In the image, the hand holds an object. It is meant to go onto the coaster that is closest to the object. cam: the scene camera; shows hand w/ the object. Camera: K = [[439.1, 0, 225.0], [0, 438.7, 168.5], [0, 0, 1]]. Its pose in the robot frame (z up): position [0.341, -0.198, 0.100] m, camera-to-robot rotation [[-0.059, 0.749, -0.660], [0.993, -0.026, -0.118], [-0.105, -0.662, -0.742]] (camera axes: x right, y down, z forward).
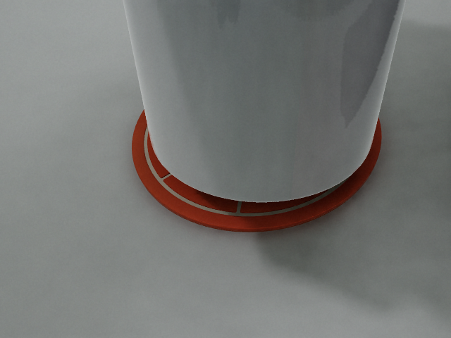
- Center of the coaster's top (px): (252, 125)
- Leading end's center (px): (259, 130)
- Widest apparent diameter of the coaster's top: 250 px
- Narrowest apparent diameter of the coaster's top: 172 px
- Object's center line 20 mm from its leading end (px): (260, 81)
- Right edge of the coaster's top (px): (379, 115)
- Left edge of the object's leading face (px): (153, 132)
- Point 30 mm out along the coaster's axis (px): (247, 62)
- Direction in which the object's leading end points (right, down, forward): [0.04, 0.76, 0.64]
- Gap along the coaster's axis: 10 mm
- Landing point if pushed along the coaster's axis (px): (260, 149)
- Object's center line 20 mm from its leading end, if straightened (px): (256, 86)
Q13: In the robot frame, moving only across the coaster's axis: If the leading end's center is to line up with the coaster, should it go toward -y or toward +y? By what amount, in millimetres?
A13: 3 mm -y
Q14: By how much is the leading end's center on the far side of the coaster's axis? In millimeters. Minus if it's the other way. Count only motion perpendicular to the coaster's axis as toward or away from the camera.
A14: -14
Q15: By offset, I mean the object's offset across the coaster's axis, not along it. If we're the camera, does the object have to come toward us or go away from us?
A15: away from us
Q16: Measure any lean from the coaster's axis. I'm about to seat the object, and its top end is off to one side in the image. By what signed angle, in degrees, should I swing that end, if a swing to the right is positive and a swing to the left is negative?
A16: -4°
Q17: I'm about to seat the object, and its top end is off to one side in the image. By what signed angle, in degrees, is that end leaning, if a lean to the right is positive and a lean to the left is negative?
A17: 4°
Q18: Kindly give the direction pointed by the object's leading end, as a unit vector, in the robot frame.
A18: [0.15, -0.06, -0.99]
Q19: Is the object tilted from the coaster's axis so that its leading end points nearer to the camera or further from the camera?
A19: Nearer
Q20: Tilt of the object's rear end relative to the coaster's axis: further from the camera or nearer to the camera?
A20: Further
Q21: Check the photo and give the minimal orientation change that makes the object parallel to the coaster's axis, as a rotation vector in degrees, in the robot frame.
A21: [3, 8, 0]
